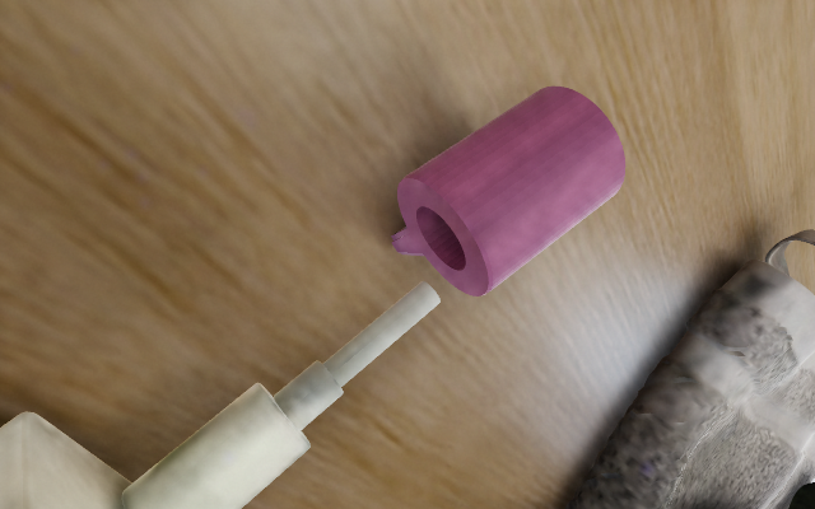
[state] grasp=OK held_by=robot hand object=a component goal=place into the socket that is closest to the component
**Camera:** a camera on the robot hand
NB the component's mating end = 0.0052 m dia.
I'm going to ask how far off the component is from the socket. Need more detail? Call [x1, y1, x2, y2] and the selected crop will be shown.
[180, 60, 610, 490]
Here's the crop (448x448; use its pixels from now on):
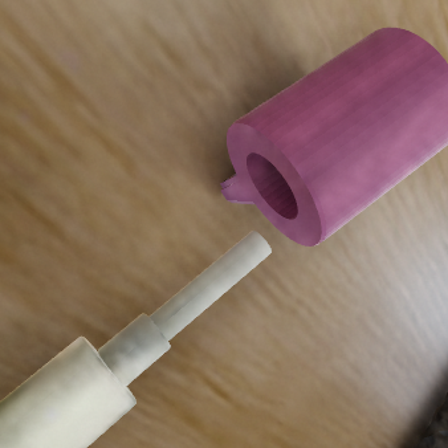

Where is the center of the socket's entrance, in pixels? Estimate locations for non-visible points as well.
(271, 186)

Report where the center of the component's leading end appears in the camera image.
(261, 241)

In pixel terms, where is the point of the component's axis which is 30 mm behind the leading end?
(61, 409)

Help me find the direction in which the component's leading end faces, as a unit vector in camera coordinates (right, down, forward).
[0.75, -0.60, 0.29]

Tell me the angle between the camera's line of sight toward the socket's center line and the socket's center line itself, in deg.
69 deg

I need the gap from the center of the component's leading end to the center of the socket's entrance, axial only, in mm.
5.8 mm

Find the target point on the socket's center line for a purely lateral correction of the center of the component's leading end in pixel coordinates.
(236, 211)

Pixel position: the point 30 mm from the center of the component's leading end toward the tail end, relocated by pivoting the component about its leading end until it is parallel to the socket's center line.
(52, 397)

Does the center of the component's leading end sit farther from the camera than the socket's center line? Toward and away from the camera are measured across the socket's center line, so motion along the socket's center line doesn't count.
no

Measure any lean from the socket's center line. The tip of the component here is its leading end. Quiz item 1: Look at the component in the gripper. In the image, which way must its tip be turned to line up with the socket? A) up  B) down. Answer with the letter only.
B

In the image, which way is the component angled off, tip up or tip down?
Tip up

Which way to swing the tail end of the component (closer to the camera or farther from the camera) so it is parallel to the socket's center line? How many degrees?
closer, 1 deg
